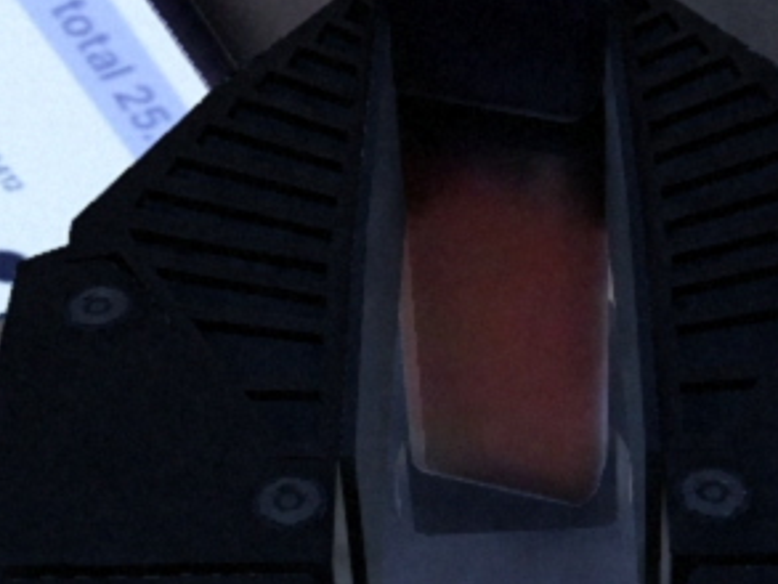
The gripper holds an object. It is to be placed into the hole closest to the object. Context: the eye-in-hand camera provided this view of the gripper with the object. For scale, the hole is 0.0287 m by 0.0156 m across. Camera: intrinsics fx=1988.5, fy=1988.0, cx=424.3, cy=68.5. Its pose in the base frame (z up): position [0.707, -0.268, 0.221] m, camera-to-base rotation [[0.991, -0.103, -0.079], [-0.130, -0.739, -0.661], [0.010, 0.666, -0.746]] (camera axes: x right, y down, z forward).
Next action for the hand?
Turn the object 18 degrees counterclockwise, as seen from its rear end. Then slide it straight in.

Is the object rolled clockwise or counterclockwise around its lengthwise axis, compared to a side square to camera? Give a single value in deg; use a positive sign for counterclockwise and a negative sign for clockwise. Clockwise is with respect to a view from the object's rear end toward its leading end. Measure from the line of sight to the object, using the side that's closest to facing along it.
-18

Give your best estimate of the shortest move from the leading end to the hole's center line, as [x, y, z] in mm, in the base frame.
[0.4, 0.0, 0.2]

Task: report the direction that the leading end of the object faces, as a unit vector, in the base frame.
[-0.08, -1.00, 0.01]

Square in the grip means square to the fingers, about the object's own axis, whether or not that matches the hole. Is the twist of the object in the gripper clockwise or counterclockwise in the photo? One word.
clockwise

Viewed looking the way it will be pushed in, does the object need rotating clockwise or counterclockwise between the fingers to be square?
counterclockwise

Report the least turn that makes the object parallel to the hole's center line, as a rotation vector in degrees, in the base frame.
[1, 0, 1]

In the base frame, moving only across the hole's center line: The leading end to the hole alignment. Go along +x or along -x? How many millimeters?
+x, 0.4 mm

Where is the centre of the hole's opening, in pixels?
[512, 477]

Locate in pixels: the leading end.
[508, 466]

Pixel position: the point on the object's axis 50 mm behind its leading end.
[497, 169]

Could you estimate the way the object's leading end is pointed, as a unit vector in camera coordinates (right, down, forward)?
[0.05, 0.75, 0.66]

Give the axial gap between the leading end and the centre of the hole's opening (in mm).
1.9 mm

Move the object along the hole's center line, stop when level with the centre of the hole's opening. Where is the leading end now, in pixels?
[508, 476]

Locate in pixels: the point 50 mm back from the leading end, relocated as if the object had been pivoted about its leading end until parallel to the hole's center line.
[490, 173]
